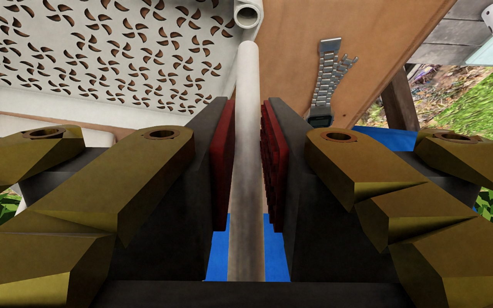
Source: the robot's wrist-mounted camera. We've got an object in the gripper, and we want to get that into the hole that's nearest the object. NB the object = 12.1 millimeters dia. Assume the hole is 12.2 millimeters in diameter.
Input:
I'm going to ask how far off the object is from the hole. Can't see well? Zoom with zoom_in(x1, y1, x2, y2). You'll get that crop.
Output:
zoom_in(190, 0, 350, 160)
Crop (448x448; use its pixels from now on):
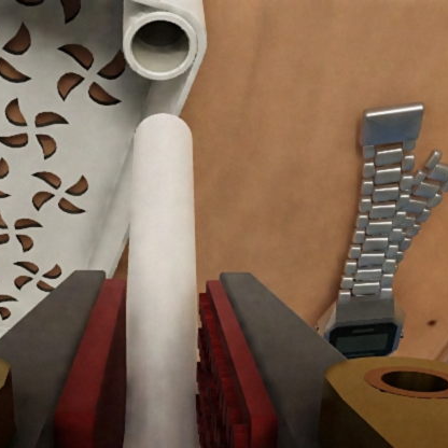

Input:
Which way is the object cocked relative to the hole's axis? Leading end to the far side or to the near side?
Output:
Far side

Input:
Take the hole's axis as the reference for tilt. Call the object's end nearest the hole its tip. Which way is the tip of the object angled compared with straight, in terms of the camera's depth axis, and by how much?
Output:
Away from the camera, 9°

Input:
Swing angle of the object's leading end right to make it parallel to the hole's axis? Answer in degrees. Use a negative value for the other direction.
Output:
-1

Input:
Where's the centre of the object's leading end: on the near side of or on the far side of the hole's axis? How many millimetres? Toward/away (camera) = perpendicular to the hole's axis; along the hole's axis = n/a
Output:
5.8 mm to the far side

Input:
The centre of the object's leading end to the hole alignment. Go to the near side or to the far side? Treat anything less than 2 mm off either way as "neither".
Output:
Near side
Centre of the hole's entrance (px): (160, 48)
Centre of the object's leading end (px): (163, 139)
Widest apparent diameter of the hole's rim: 58 px
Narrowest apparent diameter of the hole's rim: 52 px
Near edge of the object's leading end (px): (162, 112)
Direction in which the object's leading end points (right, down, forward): [0.01, -0.83, 0.56]
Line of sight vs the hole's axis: 37°
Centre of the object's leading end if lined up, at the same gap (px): (161, 116)
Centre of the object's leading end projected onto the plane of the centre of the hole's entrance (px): (161, 72)
